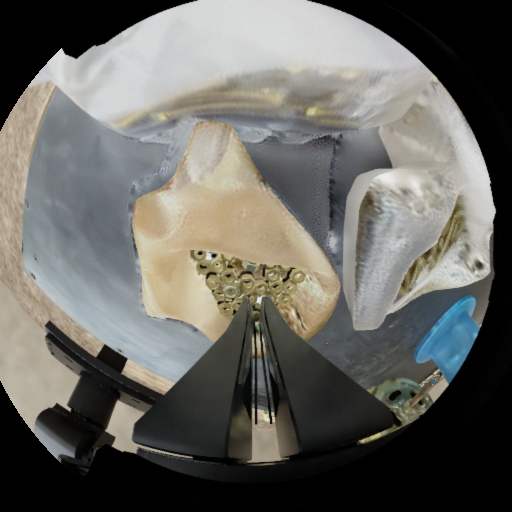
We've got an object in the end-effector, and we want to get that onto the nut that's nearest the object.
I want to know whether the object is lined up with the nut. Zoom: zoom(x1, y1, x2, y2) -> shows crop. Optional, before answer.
zoom(200, 260, 300, 360)
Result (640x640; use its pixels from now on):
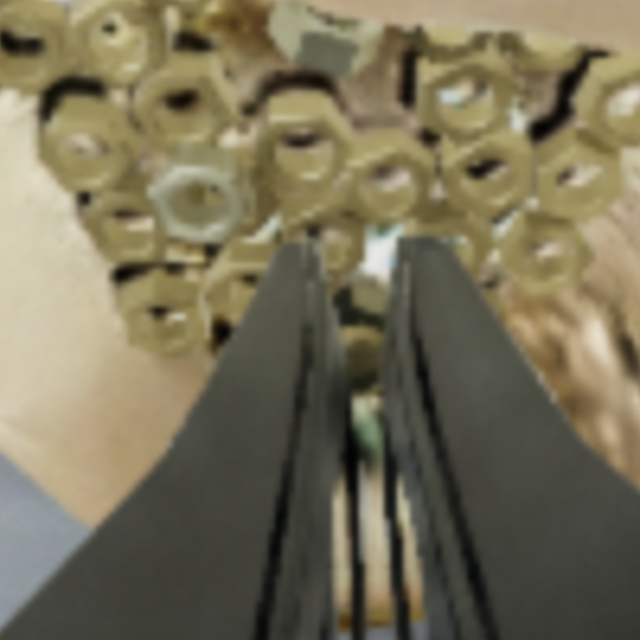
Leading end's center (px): [356, 327]
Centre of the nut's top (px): [323, 246]
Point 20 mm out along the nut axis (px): [325, 403]
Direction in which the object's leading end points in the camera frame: [-0.03, -0.28, 0.96]
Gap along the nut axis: 10.9 mm
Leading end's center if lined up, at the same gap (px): [324, 326]
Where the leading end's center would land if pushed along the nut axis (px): [353, 247]
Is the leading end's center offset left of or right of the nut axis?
Right
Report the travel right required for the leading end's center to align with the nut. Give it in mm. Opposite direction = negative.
-2.7
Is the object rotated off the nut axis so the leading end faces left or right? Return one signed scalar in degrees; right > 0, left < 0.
-0.3
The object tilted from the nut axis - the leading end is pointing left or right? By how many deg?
Left, 0.3°
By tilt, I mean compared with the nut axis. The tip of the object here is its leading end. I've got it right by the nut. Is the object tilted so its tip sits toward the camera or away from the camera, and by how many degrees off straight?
Tip away from the camera, 10.1°
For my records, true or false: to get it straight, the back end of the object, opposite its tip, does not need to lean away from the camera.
False
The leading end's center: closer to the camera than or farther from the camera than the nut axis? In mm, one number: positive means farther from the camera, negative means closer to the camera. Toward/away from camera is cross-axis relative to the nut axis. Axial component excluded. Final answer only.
+0.2
